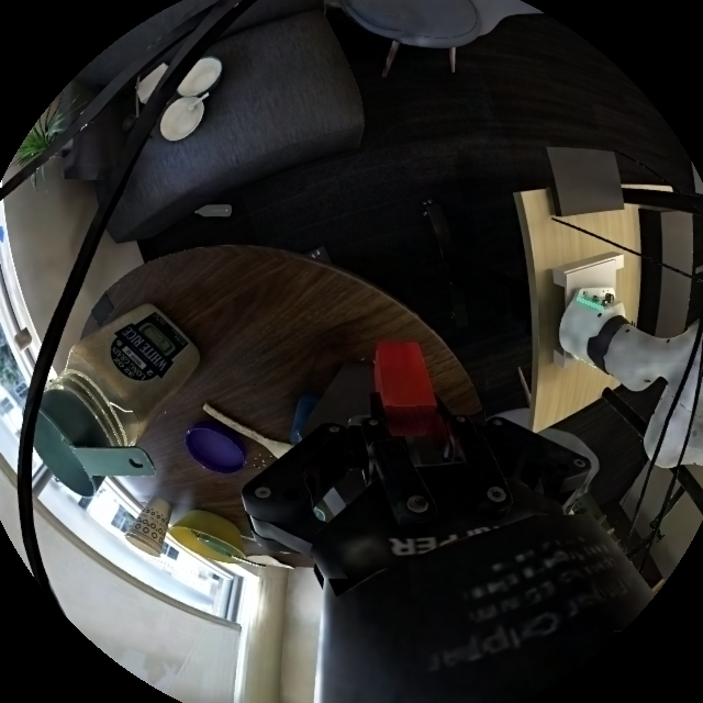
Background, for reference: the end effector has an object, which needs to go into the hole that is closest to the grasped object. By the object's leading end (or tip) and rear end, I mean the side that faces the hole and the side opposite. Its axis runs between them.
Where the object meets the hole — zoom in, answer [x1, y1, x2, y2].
[290, 330, 480, 520]
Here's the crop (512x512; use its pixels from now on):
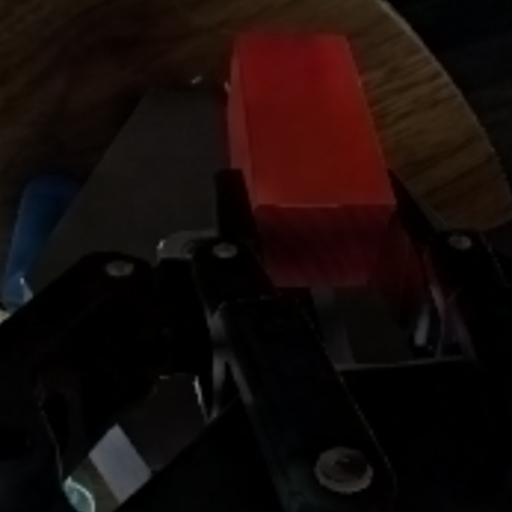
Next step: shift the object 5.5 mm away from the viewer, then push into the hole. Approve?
No. That move goes the wrong way. Swing the object's rear end 12° away from the viewer, pivoting on its leading end. Shift the object 5.5 mm toward the viewer. Then push it straight in.
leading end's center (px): (290, 192)
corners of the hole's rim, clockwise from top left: (208, 211), (310, 212), (355, 366), (226, 370)
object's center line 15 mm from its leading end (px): (298, 150)
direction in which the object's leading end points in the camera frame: [-0.02, 0.79, 0.61]
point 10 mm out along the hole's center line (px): (280, 254)
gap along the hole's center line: 26.6 mm
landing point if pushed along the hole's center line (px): (275, 269)
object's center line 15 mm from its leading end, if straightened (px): (298, 143)
